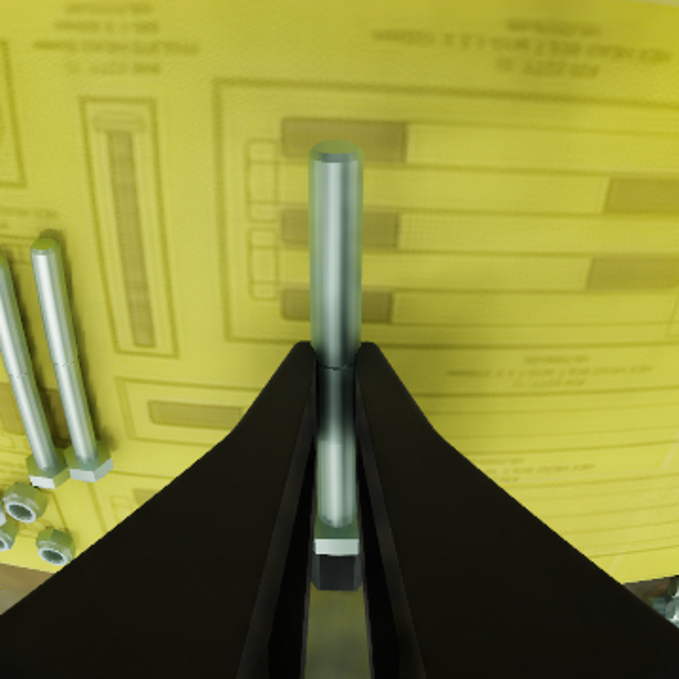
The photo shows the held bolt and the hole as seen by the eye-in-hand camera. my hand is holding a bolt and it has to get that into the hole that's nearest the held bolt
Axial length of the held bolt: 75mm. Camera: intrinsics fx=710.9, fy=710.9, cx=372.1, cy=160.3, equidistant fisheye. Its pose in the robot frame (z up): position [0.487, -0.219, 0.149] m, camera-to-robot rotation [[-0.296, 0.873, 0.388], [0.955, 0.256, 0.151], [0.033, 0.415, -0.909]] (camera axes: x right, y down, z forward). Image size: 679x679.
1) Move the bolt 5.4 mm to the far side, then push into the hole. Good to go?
No. Swing the bolt's tail end 5 degrees to the near side, pivoting on its leading end. Then make that move, and guide it straight in.

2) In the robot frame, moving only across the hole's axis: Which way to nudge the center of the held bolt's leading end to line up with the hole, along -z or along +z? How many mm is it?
-z, 5.4 mm

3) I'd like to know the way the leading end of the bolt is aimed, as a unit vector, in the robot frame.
[0.96, 0.27, 0.09]

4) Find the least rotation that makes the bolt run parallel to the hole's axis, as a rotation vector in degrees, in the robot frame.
[-1, 5, -1]

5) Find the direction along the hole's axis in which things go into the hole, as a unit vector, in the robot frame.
[0.97, 0.25, 0.00]
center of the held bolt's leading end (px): [337, 531]
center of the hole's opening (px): [337, 564]
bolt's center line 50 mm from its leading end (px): [335, 309]
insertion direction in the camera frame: [-0.04, 0.91, 0.41]
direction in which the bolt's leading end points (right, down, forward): [-0.02, 0.94, 0.33]
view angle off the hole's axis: 33 degrees
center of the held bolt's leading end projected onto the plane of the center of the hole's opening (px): [336, 584]
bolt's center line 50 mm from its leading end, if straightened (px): [341, 326]
